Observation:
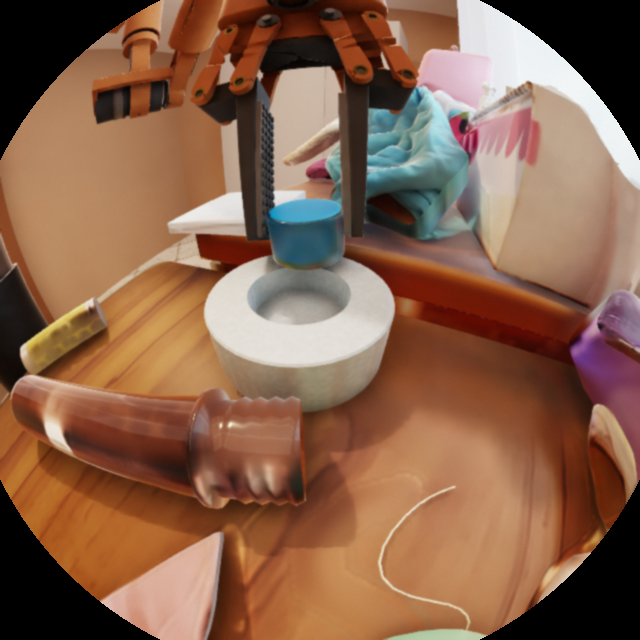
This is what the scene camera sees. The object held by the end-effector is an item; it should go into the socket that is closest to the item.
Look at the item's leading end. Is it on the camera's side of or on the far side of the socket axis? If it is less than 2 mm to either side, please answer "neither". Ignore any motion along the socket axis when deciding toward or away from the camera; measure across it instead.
far side
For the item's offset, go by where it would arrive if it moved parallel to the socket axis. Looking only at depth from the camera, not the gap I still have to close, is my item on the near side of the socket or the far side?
It's on the far side.
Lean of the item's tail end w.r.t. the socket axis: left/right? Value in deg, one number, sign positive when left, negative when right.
+4
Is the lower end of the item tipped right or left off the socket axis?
right
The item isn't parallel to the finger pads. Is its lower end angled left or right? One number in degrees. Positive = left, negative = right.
0
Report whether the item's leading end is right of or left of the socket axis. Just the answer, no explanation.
right
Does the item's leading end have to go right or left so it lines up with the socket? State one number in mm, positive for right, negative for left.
-4.2
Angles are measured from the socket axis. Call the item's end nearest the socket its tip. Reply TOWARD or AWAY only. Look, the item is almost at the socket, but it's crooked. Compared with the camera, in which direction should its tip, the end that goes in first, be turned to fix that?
TOWARD
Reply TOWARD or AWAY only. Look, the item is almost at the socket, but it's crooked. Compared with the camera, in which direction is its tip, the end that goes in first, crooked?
AWAY
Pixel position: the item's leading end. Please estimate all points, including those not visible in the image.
(308, 251)
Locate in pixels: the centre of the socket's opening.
(298, 290)
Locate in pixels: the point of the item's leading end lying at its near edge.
(309, 271)
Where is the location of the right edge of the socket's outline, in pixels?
(350, 289)
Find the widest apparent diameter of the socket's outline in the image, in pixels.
104
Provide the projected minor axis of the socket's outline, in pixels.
59
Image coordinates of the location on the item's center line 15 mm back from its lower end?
(306, 221)
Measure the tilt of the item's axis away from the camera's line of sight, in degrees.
61
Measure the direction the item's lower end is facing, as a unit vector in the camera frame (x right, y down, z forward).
[0.05, 0.70, 0.71]
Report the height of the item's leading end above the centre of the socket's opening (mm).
2.9
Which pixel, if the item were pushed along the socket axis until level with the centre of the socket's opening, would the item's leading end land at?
(308, 257)
